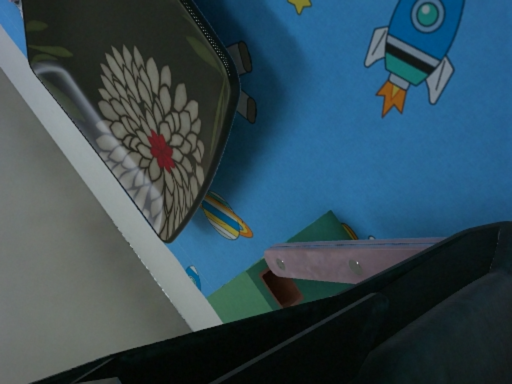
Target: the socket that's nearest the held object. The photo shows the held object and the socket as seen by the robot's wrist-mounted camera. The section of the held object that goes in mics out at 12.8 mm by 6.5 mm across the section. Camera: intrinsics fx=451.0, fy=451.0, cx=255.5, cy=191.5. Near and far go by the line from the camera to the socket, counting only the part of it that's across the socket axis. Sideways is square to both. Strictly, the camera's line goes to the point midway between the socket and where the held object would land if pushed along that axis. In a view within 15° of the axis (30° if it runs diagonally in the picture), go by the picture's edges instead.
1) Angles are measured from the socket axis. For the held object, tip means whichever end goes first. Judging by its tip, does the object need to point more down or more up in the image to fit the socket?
down
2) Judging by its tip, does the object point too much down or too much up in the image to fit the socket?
up
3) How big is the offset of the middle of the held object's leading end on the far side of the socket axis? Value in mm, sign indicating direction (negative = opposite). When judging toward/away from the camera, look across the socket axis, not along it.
-2.7
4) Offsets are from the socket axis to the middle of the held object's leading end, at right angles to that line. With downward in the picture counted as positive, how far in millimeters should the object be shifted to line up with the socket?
+11.6 mm
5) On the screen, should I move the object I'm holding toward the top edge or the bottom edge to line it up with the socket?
bottom
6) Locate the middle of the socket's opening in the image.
[281, 286]
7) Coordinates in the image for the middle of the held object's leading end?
[272, 259]
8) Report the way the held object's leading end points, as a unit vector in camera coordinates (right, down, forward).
[-0.45, 0.12, 0.89]
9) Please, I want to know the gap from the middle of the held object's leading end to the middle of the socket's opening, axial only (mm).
8.9 mm
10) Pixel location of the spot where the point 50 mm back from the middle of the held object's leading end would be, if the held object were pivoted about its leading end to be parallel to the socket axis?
[335, 218]
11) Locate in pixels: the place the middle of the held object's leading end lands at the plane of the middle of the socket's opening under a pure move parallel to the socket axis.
[263, 265]
